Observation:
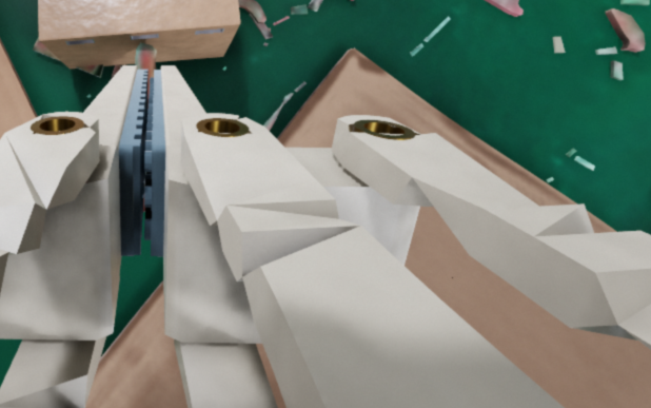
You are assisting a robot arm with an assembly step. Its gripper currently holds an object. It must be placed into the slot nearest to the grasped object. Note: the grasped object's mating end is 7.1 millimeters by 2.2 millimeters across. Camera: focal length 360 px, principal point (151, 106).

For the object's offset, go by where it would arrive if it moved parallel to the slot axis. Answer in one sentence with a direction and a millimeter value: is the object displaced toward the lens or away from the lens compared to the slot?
It is displaced 2.1 mm away from the lens.
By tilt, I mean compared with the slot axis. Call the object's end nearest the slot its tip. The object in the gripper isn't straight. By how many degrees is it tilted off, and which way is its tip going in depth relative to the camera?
5°, tip away from the camera
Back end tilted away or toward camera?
toward
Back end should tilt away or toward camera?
away
